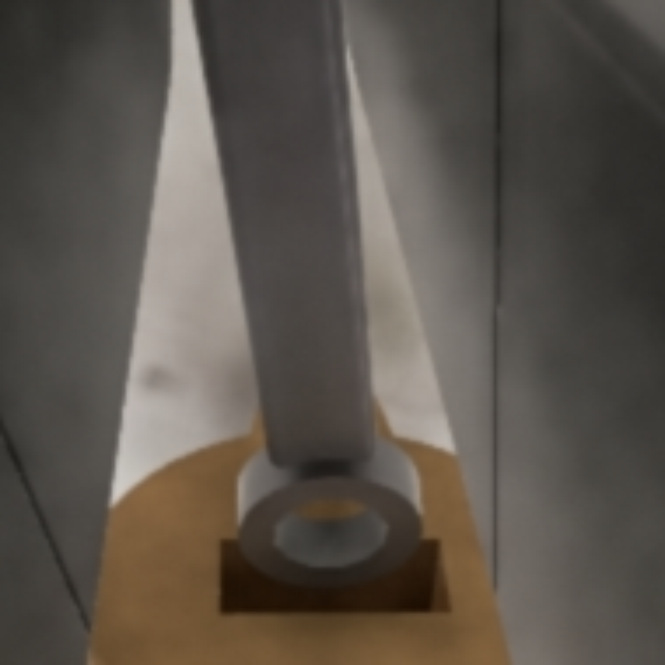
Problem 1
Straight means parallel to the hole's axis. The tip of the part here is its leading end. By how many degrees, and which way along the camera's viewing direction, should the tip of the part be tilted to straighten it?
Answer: 14° toward the camera
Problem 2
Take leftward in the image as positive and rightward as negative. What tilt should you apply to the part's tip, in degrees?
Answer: 7°
